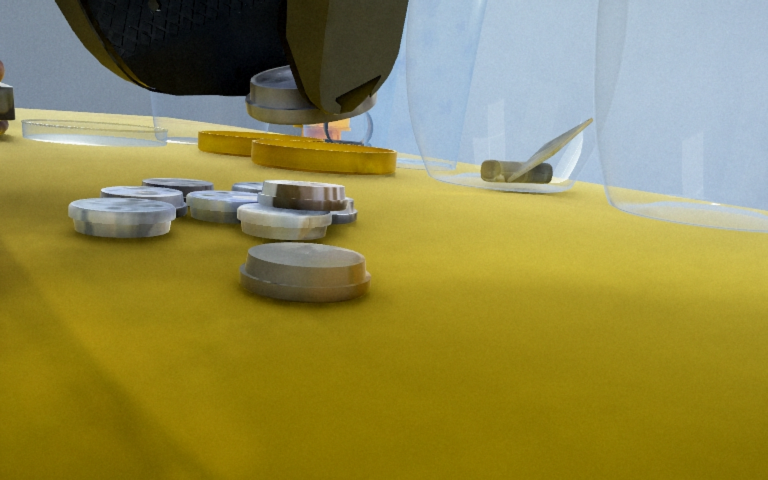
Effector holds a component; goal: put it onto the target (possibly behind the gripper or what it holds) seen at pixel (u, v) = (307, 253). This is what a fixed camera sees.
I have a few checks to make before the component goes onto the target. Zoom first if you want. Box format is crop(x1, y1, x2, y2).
crop(170, 0, 450, 280)
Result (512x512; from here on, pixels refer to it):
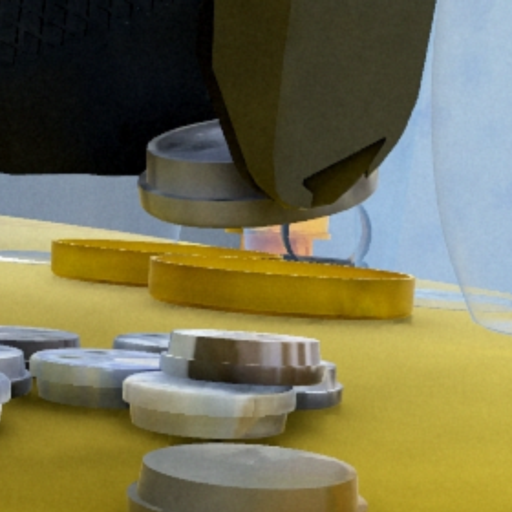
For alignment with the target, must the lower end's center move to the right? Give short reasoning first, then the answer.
Lower end at (261, 196), target at (250, 463)
Gap along the axis ≈ 28.4 mm
Pushed straight on, it lands at (245, 450)
Its miss has a component of 5.6 px to the left
Scale that way ≈ 9.12 px/mm
Offset = 5.6 / 9.12 = 0.6 mm
Answer: Yes
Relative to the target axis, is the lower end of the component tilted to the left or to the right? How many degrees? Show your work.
Lower end at (261, 196)
10 mm back along its center line: (251, 103)
If it were straight, that would be at (266, 102)
The difference has a component of 15.0 px to the left
At about 9.41 px/mm, that's 15.0 / 9.41 = 1.6 mm
Its rear end leans asin(1.6 / 10) = 9° that way, so its lower end points to the right
Answer: 9° right
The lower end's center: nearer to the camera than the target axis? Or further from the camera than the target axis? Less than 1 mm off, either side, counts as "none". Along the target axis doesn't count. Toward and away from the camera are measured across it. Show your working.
Lower end at (261, 196), target at (250, 463)
Gap along the axis ≈ 28.4 mm
Pushed straight on, it lands at (245, 450)
Its miss has a component of 12.5 px further from the camera
Scale that way ≈ 1.76 px/mm
Offset = 12.5 / 1.76 = 7.1 mm
Answer: Further
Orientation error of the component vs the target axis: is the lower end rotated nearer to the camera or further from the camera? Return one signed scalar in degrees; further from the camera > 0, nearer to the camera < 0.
+15
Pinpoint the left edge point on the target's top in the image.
(140, 457)
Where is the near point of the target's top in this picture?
(249, 486)
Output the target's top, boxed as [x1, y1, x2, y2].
[141, 443, 357, 487]
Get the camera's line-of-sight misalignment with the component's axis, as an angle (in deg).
76
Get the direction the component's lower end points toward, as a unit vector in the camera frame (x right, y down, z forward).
[0.06, 0.90, 0.42]
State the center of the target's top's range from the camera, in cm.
14.5 cm
